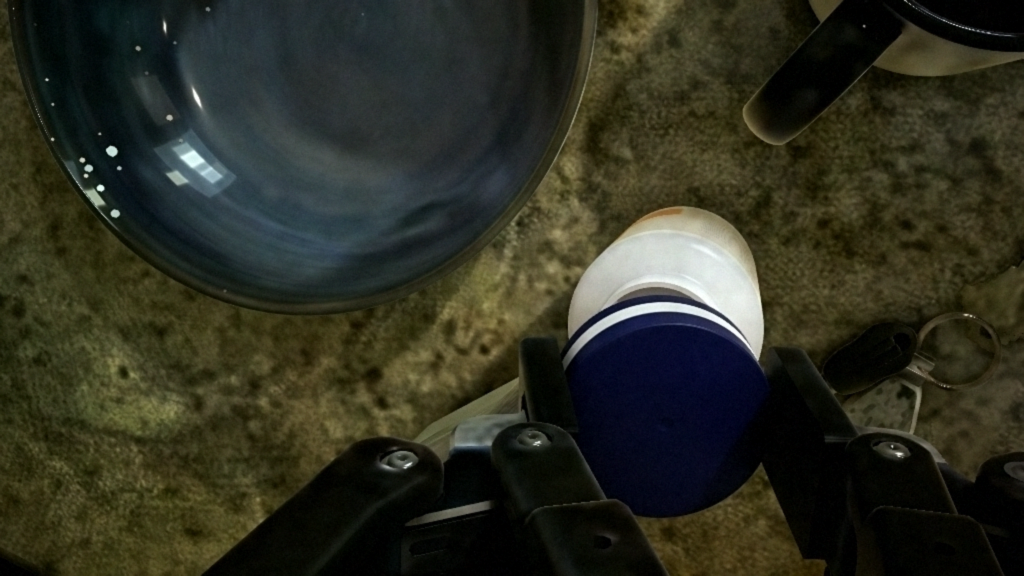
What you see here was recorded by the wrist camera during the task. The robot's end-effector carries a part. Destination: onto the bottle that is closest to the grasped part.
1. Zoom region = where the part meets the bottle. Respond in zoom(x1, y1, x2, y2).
zoom(450, 120, 830, 500)
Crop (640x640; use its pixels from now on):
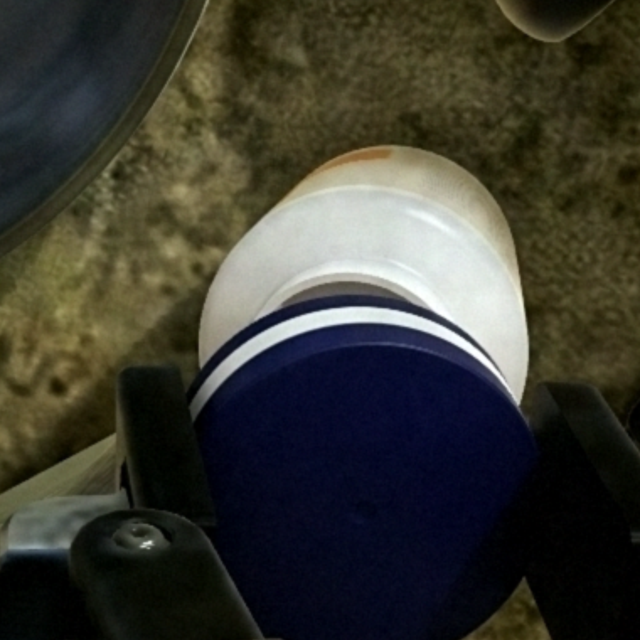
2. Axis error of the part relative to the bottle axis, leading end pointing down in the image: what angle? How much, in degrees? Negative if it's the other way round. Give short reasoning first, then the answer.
Leading end at (344, 459)
10 mm back along its center line: (358, 498)
If it were straight, that would be at (336, 485)
The difference has a component of 13.2 px down in the image
At about 8.91 px/mm, that's 13.2 / 8.91 = 1.5 mm
Its tail end leans asin(1.5 / 10) = 9° that way, so its leading end points up in the image
Answer: -9
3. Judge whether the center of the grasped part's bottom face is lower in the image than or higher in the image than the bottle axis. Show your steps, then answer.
Leading end at (344, 459), bottle at (347, 384)
Gap along the axis ≈ 40.0 mm
Pushed straight on, it lands at (368, 378)
Its miss has a component of 6.6 px up in the image
Scale that way ≈ 6.98 px/mm
Offset = 6.6 / 6.98 = 0.9 mm
Answer: higher
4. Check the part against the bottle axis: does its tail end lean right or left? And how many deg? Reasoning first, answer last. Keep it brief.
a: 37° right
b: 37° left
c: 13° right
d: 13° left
Leading end at (344, 459)
10 mm back along its center line: (358, 498)
If it were straight, that would be at (336, 485)
The difference has a component of 21.8 px right
At about 9.38 px/mm, that's 21.8 / 9.38 = 2.3 mm
Its tail end leans asin(2.3 / 10) = 13° that way, so its leading end points left
Answer: c
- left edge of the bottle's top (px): (234, 377)
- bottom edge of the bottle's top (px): (344, 494)
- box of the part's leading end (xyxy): [168, 293, 521, 612]
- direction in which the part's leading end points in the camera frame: [0.00, -0.32, 0.95]
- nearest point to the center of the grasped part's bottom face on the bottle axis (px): (319, 465)
